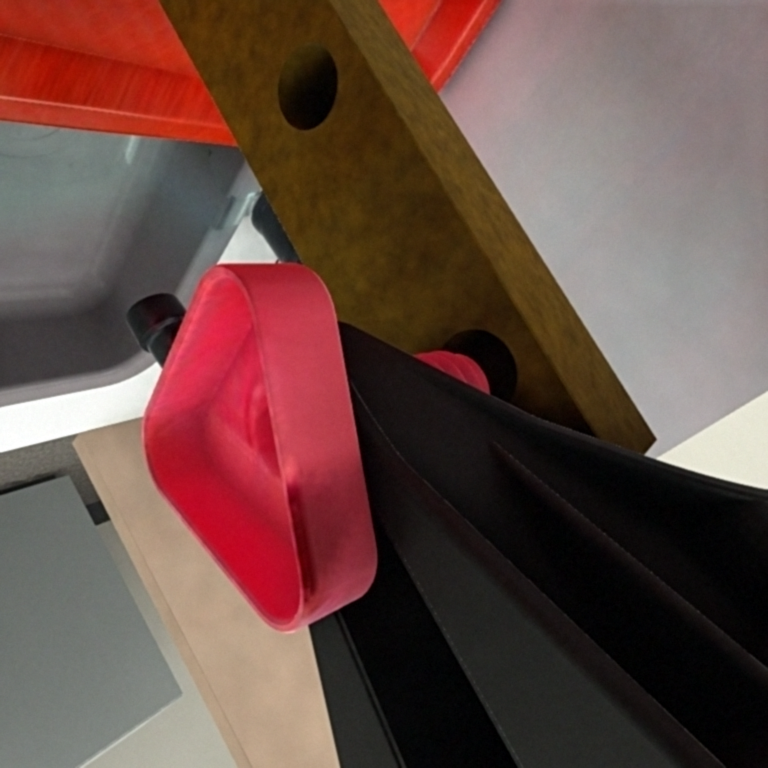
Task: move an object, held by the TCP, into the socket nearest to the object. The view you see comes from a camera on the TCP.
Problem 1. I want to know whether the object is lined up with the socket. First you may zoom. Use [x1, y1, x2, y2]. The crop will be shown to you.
[230, 180, 660, 610]
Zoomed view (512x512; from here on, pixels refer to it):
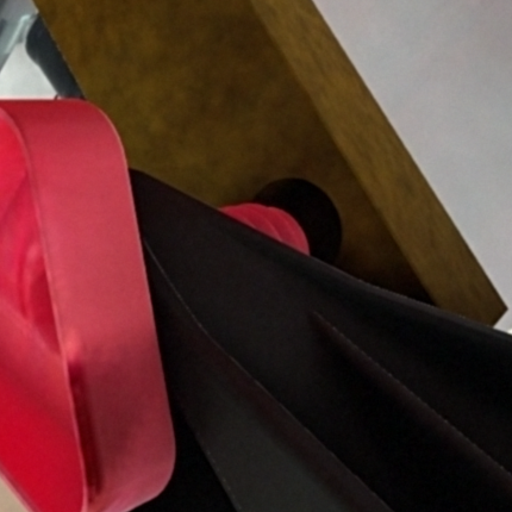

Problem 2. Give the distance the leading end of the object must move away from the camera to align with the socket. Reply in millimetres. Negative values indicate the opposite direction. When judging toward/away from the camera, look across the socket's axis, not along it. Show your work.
Leading end at (276, 250), socket at (291, 230)
Gap along the axis ≈ 3.3 mm
Pushed straight in, it lands at (285, 247)
Its miss has a component of 11.7 px further from the camera
Scale that way ≈ 5.05 px/mm
Offset = 11.7 / 5.05 = 2.3 mm
So: -2.3

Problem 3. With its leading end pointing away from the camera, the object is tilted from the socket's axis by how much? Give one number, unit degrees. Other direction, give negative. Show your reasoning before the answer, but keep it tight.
Leading end at (276, 250)
50 mm back along its center line: (22, 313)
If it were straight, that would be at (71, 327)
The difference has a component of 47.5 px further from the camera
At about 5.57 px/mm, that's 47.5 / 5.57 = 8.5 mm
Its back end leans asin(8.5 / 50) = 10° that way, so its leading end points nearer to the camera
So: -10

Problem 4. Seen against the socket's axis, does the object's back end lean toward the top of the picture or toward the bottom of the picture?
up

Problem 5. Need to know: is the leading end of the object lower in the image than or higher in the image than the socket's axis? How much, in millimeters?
lower, 2.5 mm

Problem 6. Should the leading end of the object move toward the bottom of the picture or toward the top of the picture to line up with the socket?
up
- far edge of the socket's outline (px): (249, 245)
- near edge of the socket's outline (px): (338, 213)
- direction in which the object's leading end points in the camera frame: [0.72, -0.15, 0.68]
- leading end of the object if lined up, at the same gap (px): (283, 233)
